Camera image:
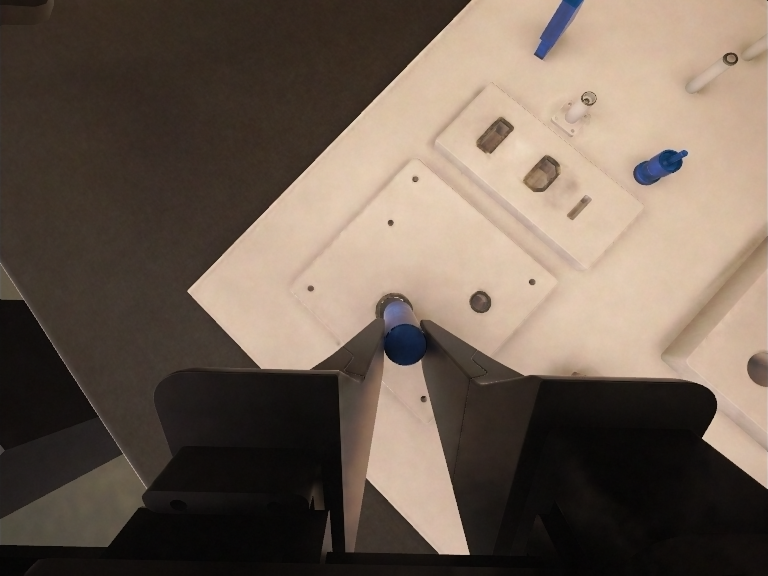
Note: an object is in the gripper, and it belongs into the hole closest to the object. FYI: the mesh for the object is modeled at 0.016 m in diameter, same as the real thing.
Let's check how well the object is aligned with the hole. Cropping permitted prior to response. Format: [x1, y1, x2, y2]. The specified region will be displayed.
[350, 270, 450, 370]
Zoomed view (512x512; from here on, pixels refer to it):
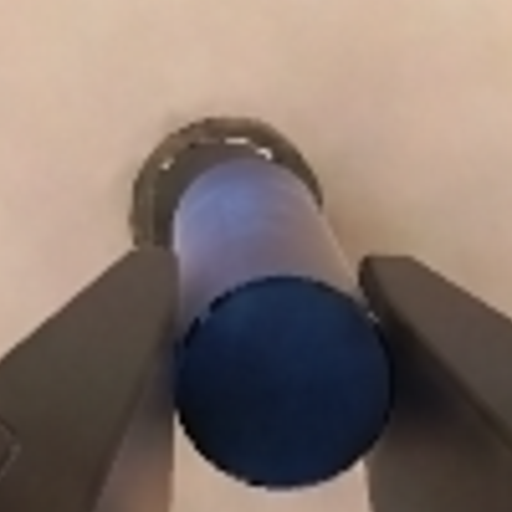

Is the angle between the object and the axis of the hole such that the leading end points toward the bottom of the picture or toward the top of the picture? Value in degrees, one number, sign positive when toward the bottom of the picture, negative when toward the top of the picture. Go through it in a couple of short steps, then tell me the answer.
Leading end at (247, 230)
30 mm back along its center line: (266, 310)
If it were straight, that would be at (251, 237)
The difference has a component of 73.0 px toward the bottom of the picture
At about 11.82 px/mm, that's 73.0 / 11.82 = 6.2 mm
Its rear end leans asin(6.2 / 30) = 12° that way, so its leading end points toward the top of the picture
Answer: -12

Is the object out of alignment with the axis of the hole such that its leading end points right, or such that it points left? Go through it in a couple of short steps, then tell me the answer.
Leading end at (247, 230)
30 mm back along its center line: (266, 310)
If it were straight, that would be at (251, 237)
The difference has a component of 15.2 px right
At about 11.75 px/mm, that's 15.2 / 11.75 = 1.3 mm
Its rear end leans asin(1.3 / 30) = 2° that way, so its leading end points left
Answer: Left

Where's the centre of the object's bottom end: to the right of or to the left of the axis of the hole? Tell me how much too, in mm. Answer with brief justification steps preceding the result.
Leading end at (247, 230), hole at (223, 213)
Gap along the axis ≈ 5.9 mm
Pushed straight in, it lands at (246, 229)
Its miss has a component of 23.2 px right
Scale that way ≈ 8.93 px/mm
Offset = 23.2 / 8.93 = 2.6 mm
Answer: 2.6 mm right

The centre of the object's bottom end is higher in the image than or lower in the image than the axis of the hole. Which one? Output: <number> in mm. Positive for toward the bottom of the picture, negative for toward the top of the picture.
1.7

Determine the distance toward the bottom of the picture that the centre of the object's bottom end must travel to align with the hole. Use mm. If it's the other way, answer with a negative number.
-1.7
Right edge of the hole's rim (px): (300, 213)
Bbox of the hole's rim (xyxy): [147, 137, 300, 290]
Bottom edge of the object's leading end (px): (246, 302)
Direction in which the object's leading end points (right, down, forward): [0.00, -0.13, 0.99]
